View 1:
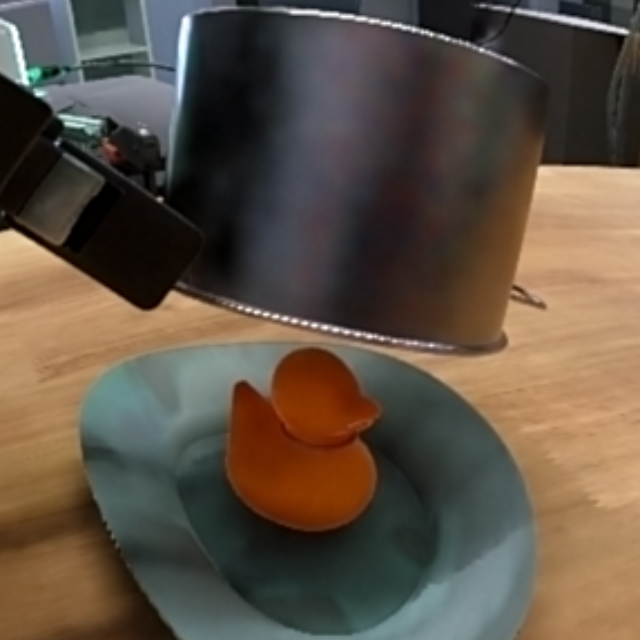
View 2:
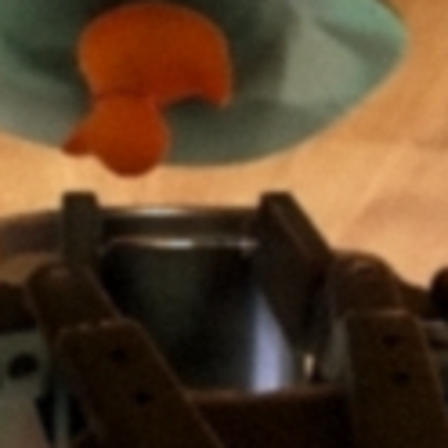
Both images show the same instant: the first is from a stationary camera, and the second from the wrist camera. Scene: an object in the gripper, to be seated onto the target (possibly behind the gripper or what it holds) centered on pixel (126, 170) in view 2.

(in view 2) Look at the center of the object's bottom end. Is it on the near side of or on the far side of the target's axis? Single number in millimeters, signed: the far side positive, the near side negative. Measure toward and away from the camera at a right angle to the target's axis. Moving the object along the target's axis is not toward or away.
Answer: +8.9
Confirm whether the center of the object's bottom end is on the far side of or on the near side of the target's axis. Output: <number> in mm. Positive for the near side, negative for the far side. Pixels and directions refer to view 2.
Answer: -8.9
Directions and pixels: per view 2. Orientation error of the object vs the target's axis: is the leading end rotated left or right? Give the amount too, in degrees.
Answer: 6° left
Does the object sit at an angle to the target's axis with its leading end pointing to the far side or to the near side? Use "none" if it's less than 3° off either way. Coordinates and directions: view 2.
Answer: near side
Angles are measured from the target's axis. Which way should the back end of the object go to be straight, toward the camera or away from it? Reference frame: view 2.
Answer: Toward the camera, by 14°.
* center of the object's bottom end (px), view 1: (328, 294)
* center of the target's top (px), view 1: (312, 355)
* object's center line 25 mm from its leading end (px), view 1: (344, 204)
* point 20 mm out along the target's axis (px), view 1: (313, 286)
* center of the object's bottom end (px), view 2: (147, 226)
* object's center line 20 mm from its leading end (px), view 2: (148, 293)
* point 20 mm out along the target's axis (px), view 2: (120, 235)
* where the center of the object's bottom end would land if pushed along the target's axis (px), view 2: (151, 185)
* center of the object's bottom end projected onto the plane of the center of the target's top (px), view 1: (328, 337)
